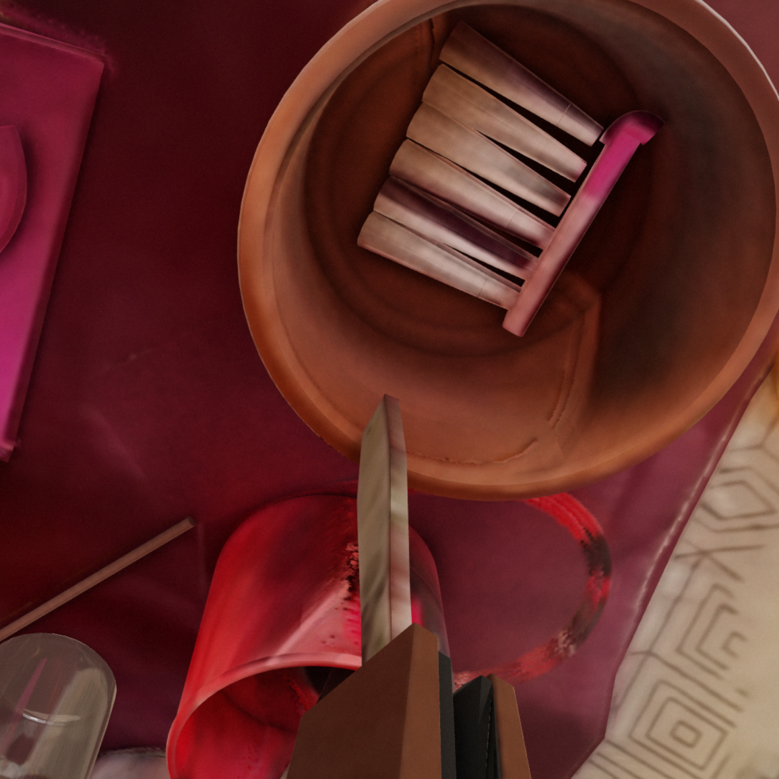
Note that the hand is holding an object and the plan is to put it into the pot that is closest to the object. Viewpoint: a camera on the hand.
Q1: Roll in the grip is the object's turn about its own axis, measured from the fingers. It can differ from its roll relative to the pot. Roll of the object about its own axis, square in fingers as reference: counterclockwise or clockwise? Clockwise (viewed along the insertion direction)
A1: Counterclockwise
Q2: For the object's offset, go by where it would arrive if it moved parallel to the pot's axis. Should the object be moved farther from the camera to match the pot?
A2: No
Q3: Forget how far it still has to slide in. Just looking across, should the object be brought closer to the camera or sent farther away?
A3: closer
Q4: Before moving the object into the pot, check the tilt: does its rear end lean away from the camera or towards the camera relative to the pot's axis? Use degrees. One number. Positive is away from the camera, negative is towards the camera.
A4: 0
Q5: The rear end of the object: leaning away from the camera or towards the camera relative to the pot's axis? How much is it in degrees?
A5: 0°
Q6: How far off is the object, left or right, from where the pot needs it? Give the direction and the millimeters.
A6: 38.2 mm left
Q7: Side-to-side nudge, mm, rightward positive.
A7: 38.2 mm
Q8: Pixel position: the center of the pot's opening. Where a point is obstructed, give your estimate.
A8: (514, 271)
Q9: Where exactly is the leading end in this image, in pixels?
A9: (380, 415)
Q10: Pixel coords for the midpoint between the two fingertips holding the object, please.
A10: (404, 707)
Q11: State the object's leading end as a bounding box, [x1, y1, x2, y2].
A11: [362, 392, 398, 438]
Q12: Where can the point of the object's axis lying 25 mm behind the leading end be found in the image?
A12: (381, 470)
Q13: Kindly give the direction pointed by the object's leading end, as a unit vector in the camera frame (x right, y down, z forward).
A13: [0.02, -0.49, 0.87]
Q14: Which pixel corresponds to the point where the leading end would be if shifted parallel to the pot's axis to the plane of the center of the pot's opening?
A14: (379, 408)
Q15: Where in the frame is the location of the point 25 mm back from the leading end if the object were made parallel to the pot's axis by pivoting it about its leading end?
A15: (382, 469)
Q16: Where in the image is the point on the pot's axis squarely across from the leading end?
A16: (517, 277)
